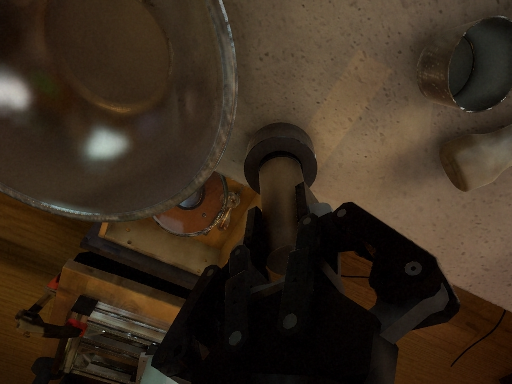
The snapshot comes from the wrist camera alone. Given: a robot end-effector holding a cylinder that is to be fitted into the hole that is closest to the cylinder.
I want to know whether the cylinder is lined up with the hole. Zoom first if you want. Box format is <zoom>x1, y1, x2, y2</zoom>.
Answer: <zoom>200, 130, 380, 310</zoom>
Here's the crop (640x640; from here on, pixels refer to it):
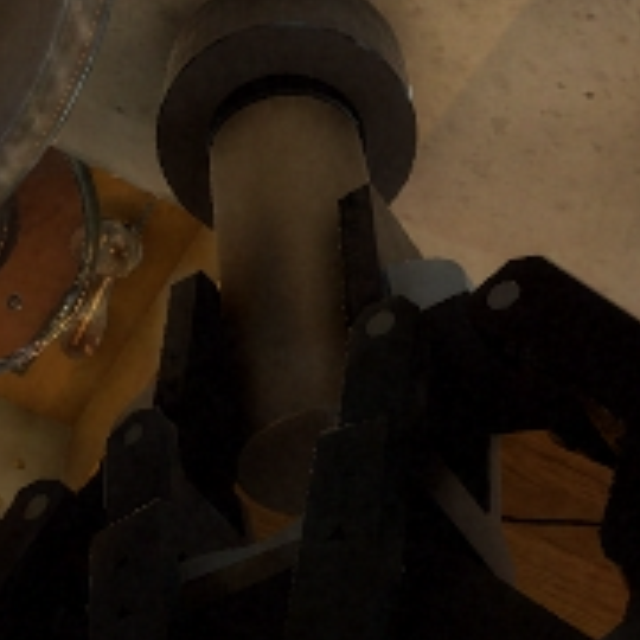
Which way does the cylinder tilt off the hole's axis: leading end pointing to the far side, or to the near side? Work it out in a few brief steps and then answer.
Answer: If it were straight, the cylinder would be seen about 30° from end-on
It's seen about 41° from end-on
Its rear end leans 41 - 30 = 11° to the far side, so its leading end points to the near side
Answer: Near side
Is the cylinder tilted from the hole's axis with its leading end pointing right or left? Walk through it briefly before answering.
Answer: Leading end at [284, 149]
50 mm back along its center line: [313, 326]
If it were straight, that would be at [284, 290]
The difference has a component of 29.9 px right
At about 5.59 px/mm, that's 29.9 / 5.59 = 5.3 mm
Its rear end leans asin(5.3 / 50) = 6° that way, so its leading end points left
Answer: Left
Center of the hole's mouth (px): [285, 144]
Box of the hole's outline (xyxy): [206, 73, 365, 210]
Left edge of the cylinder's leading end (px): [207, 155]
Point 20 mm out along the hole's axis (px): [285, 193]
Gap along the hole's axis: 4.8 mm
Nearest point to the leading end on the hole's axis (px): [285, 155]
